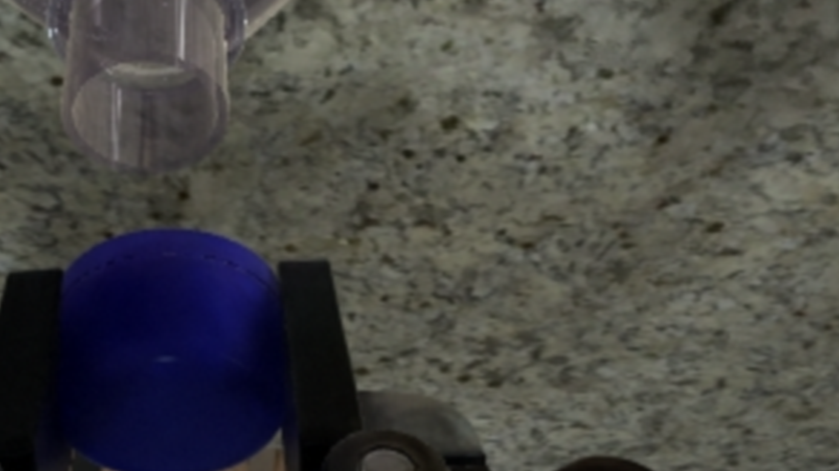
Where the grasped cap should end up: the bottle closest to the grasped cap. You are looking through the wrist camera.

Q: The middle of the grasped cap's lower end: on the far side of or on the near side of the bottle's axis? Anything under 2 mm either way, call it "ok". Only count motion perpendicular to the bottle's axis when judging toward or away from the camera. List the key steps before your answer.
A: Leading end at [169, 301], bottle at [145, 116]
Gap along the axis ≈ 32.6 mm
Pushed straight on, it lands at [170, 130]
Its miss has a component of 12.9 px to the far side
Scale that way ≈ 4.79 px/mm
Offset = 12.9 / 4.79 = 2.7 mm
Final answer: Far side
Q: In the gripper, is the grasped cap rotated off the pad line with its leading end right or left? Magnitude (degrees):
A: 0 deg
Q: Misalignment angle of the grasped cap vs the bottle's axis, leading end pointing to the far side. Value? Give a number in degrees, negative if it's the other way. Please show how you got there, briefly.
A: If it were straight, the grasped cap would be seen about 53° from end-on
It's seen about 52° from end-on
Its rear end leans 53 - 52 = 1° to the near side, so its leading end points to the far side
Final answer: +1
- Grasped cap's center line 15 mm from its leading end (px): [169, 397]
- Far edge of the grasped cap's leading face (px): [167, 366]
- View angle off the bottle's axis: 43 deg
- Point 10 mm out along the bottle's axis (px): [144, 164]
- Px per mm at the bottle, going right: 6.7
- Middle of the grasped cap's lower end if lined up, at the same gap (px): [140, 289]
